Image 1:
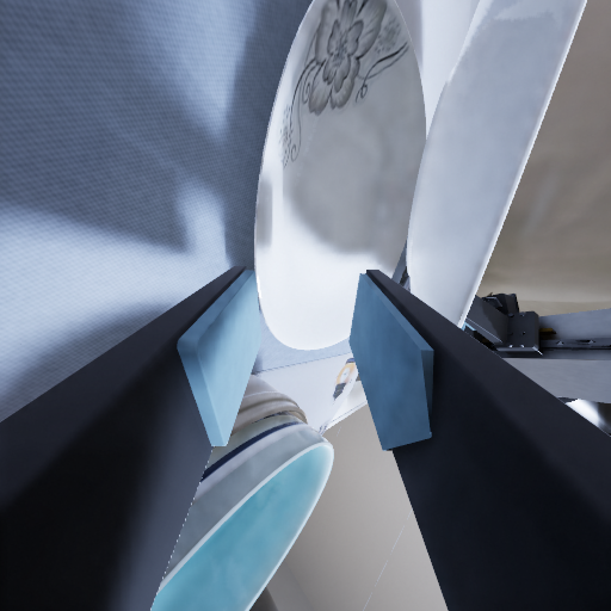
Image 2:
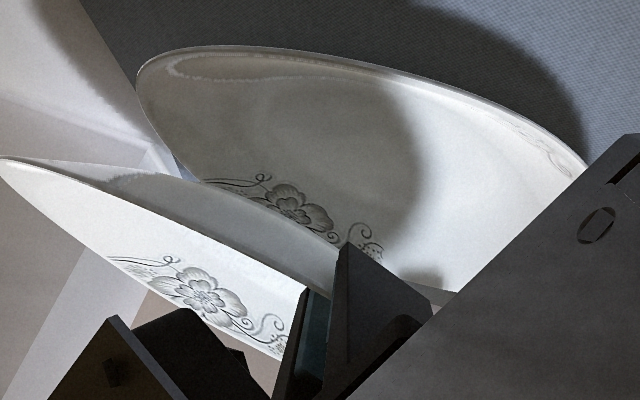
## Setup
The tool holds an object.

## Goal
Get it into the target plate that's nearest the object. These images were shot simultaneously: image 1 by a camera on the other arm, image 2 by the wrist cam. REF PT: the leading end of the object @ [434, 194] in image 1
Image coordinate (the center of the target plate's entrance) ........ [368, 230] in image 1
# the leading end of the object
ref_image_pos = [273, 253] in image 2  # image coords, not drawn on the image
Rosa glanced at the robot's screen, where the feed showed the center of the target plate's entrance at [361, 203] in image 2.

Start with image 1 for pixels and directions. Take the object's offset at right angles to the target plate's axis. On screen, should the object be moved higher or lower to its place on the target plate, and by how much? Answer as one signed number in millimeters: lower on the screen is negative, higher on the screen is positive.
-26.8 mm
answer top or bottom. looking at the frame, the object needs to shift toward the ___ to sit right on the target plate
bottom
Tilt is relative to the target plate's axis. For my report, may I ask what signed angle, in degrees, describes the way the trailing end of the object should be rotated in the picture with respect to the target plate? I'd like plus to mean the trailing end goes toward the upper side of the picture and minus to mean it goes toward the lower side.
-4°
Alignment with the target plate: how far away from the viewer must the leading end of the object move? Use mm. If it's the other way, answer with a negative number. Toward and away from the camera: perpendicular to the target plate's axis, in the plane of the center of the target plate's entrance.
-13.0
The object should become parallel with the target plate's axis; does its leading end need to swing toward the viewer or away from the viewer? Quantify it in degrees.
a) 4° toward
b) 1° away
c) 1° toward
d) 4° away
d
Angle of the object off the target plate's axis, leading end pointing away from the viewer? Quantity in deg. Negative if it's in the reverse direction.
-4
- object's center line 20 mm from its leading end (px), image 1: [471, 192]
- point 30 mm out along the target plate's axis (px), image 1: [406, 235]
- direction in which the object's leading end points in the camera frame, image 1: [-0.78, -0.26, 0.57]
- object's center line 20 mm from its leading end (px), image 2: [252, 292]
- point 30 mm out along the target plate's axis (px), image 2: [339, 261]
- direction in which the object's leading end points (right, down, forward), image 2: [0.45, -0.82, 0.36]
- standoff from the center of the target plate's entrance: 36.3 mm
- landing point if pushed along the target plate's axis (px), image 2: [302, 185]
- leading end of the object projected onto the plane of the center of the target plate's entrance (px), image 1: [382, 194]
